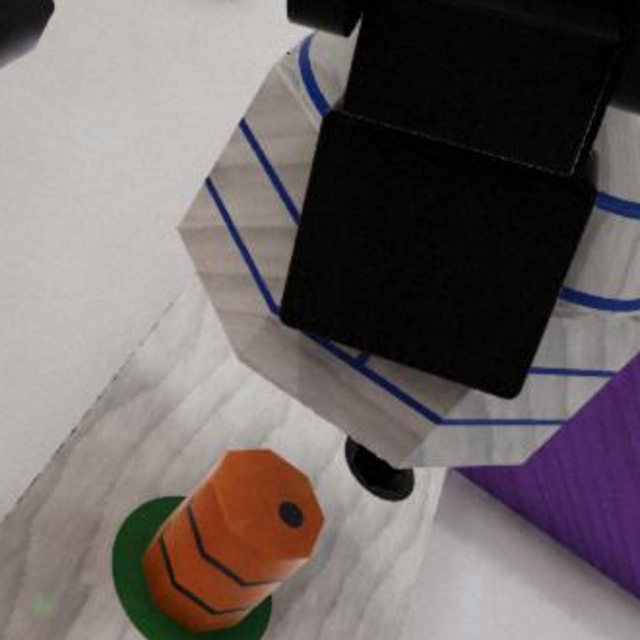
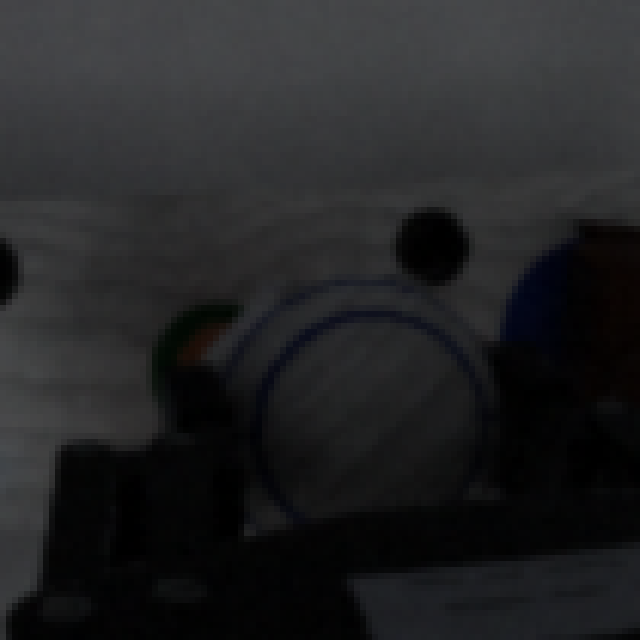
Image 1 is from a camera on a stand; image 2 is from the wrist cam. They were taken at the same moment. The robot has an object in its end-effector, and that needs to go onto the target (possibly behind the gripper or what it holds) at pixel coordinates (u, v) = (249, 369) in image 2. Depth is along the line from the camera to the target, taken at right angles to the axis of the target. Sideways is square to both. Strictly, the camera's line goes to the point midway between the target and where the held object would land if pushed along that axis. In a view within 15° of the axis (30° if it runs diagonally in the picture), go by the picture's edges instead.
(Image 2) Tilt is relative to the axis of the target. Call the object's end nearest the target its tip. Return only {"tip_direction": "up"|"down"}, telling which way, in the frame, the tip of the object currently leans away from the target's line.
{"tip_direction": "up"}
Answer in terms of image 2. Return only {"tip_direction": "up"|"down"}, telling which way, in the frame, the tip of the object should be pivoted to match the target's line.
{"tip_direction": "down"}
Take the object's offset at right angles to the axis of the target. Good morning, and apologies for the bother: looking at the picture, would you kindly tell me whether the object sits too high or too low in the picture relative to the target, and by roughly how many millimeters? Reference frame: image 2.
Too low, by 7.3 mm
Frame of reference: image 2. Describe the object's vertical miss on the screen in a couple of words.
Too far down
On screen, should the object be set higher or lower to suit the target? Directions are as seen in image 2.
higher
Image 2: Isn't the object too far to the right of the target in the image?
Yes
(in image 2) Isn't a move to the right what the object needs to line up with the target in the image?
No
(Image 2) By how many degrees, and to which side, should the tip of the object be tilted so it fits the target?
4.8° to the left
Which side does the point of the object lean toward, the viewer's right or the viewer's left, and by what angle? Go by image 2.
The viewer's right, 4.8°
